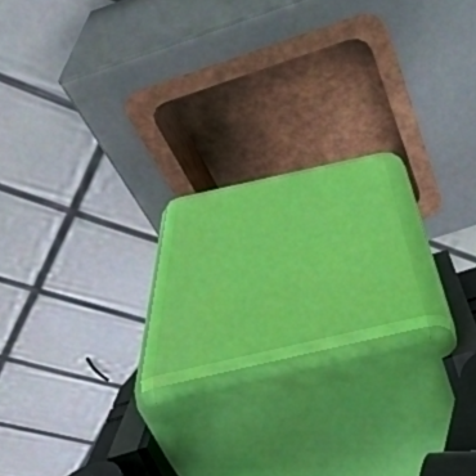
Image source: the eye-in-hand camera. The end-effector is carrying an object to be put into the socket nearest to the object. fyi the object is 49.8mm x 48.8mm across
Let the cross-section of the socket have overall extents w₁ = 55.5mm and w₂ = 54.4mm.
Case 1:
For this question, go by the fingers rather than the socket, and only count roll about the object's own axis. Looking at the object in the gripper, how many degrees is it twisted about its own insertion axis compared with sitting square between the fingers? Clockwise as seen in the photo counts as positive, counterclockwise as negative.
6°
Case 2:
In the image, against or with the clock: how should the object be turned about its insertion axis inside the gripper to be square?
against the clock
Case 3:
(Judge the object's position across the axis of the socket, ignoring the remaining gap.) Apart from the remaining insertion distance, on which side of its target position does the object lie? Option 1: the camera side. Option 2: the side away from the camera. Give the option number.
2
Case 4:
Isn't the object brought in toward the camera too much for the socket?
No
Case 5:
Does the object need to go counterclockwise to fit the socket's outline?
Yes
